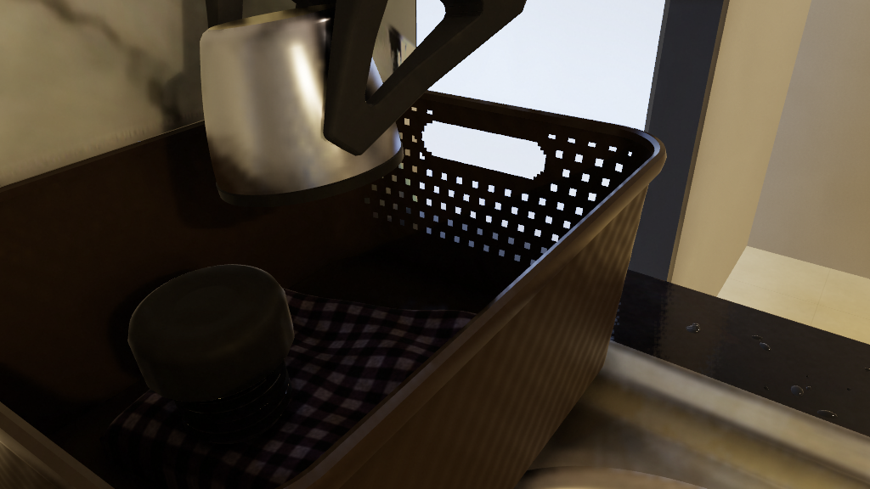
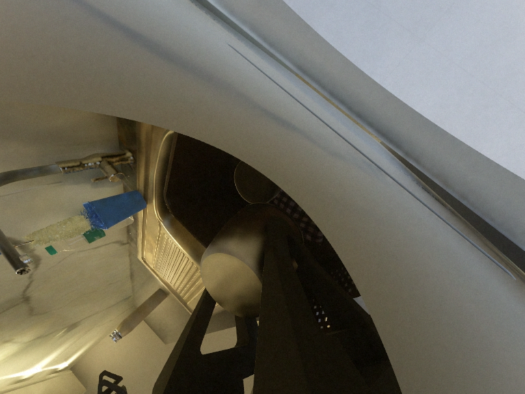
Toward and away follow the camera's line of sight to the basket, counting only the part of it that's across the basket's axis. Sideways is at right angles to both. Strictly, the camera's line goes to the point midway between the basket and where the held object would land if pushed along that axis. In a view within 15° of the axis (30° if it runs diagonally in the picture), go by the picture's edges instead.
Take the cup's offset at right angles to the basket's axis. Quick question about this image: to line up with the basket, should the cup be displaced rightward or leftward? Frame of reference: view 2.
It should be displaced leftward.
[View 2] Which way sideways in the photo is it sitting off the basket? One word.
right
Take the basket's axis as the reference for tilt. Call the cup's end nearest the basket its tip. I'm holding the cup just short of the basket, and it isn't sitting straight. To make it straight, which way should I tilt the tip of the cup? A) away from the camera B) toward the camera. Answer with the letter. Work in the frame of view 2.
B
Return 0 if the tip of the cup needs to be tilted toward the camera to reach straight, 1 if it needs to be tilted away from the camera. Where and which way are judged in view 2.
0
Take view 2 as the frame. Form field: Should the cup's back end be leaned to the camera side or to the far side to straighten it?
The back end should be leaned 10° to the far side.
